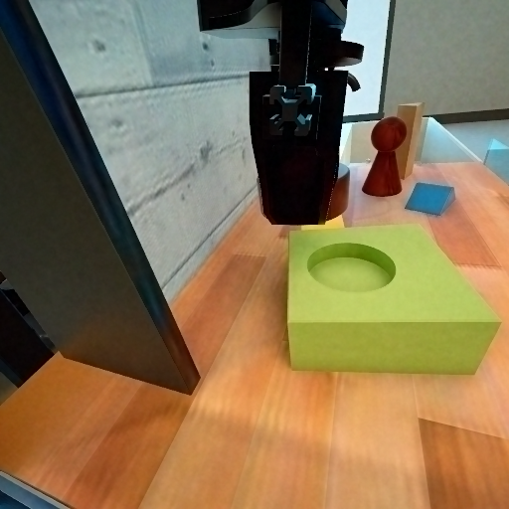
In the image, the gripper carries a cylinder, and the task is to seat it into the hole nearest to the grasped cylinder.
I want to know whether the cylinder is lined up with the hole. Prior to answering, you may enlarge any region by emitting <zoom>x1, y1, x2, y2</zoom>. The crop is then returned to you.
<zoom>170, 110, 430, 370</zoom>
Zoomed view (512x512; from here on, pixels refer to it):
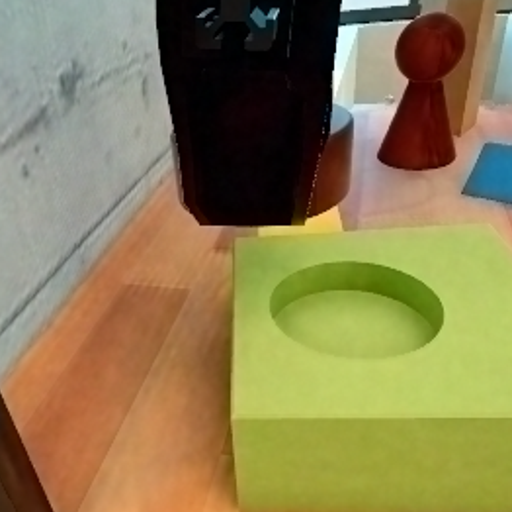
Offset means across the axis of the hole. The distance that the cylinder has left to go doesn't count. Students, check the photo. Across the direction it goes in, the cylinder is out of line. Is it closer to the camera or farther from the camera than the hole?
Farther
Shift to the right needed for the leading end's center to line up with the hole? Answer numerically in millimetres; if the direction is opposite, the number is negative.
22.4
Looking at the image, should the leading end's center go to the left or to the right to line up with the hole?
right
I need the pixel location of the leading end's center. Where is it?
[261, 189]
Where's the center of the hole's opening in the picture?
[352, 304]
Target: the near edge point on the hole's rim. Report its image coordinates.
[358, 359]
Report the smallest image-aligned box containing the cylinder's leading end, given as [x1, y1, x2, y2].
[178, 158, 350, 229]
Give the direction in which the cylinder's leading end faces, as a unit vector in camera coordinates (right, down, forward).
[0.14, 0.83, 0.54]
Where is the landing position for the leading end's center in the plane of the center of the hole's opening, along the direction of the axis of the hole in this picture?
[264, 292]
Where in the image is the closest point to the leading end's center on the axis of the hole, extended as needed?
[361, 194]
